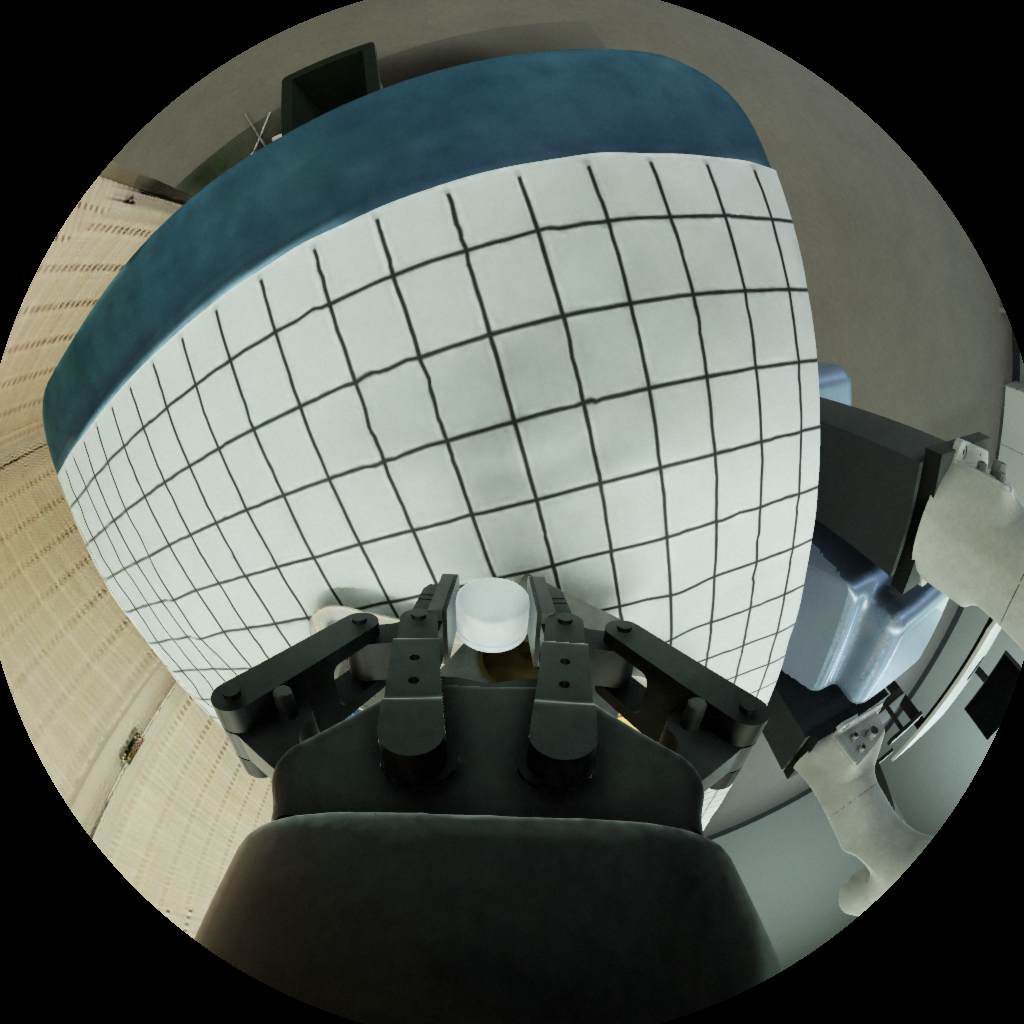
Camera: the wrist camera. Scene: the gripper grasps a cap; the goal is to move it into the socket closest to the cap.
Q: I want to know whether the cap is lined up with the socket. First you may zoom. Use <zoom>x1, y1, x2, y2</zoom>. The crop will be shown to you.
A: <zoom>380, 510, 610, 740</zoom>
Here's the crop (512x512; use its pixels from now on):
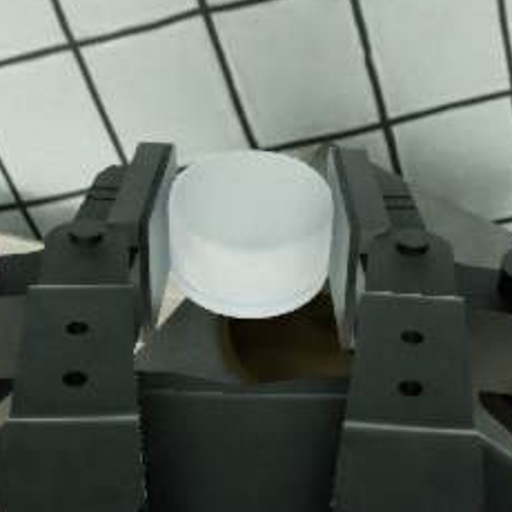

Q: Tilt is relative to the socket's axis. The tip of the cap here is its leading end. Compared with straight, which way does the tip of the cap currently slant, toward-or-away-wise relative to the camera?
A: Away from the camera

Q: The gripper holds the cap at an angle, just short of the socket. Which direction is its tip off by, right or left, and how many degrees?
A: Right, 14 degrees

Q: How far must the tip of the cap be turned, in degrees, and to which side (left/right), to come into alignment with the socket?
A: 14 degrees, left

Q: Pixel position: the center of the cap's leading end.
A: (249, 261)

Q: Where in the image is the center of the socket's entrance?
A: (306, 341)

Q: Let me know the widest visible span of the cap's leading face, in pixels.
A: 158

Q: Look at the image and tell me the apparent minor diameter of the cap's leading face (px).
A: 107

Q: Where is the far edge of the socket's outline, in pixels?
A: (325, 293)

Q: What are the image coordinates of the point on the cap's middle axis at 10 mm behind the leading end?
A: (250, 222)

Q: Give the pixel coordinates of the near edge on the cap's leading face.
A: (223, 315)

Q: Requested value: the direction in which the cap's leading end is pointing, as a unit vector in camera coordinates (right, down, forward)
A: [-0.05, 0.91, 0.42]

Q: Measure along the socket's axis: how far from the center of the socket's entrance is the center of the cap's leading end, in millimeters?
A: 15.0 mm

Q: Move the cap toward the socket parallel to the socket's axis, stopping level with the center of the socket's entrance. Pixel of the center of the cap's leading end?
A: (229, 311)
